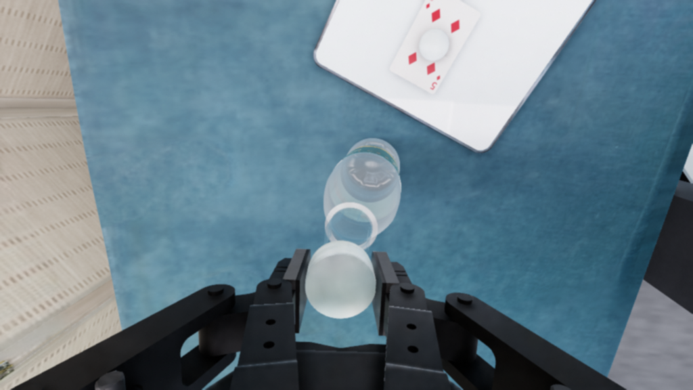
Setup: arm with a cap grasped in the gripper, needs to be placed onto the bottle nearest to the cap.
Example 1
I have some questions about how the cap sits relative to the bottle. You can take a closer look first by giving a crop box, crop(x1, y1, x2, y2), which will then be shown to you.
crop(260, 180, 410, 330)
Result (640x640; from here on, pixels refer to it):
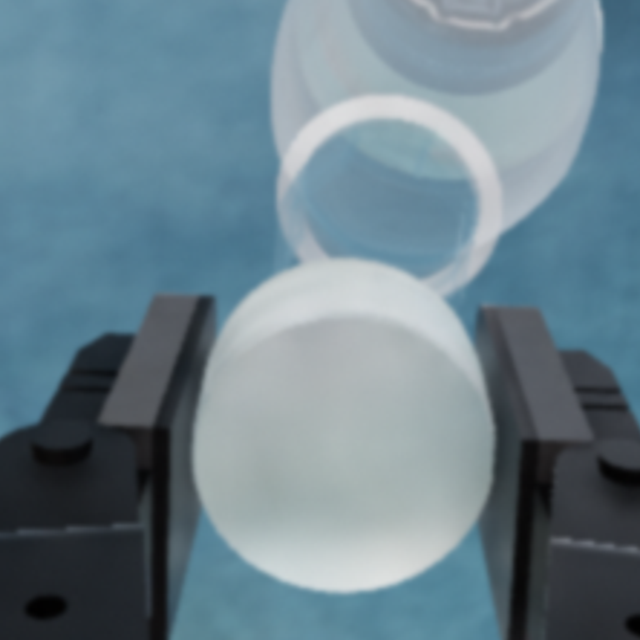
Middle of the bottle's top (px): [369, 256]
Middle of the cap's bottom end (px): [343, 385]
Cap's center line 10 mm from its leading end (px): [343, 427]
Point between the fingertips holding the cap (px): [343, 402]
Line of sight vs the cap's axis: 26°
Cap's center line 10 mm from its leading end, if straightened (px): [327, 432]
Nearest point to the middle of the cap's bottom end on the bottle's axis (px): [346, 322]
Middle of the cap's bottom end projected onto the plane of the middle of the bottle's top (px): [366, 313]

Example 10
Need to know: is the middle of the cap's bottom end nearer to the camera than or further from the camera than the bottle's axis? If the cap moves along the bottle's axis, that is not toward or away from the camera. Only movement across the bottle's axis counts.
Further

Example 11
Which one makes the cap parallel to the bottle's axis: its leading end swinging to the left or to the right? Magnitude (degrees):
8° right

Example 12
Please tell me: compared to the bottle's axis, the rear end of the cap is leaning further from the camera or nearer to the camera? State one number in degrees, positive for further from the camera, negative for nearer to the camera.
-6

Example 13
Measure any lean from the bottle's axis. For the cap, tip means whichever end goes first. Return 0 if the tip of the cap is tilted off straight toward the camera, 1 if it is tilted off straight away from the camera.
1
